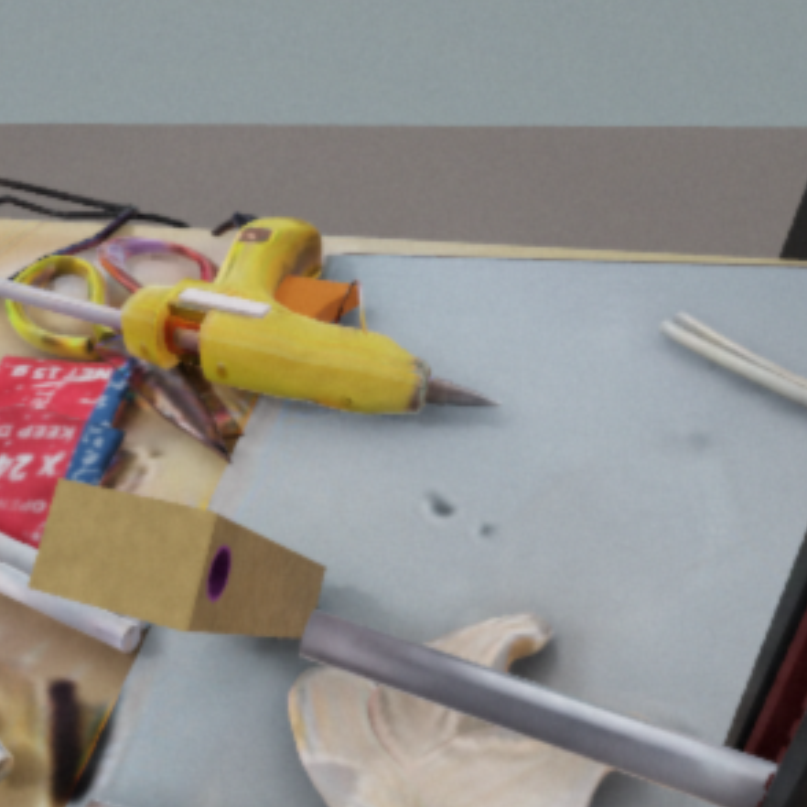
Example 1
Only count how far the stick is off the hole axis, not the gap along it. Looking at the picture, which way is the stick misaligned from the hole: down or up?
Down
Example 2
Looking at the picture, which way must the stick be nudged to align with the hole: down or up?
Up
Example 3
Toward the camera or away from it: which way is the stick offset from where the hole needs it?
Toward
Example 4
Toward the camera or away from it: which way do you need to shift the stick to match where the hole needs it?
Away
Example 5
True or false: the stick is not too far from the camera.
True
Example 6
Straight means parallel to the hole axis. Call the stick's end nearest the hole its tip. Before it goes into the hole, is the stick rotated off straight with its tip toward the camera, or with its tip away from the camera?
It's rotated with its tip toward the camera.
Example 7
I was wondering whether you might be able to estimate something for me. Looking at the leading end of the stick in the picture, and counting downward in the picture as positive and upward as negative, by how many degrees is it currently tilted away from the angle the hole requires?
-4°
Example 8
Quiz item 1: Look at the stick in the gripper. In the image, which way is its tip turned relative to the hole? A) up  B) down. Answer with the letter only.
A
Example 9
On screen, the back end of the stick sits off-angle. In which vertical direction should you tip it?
Up
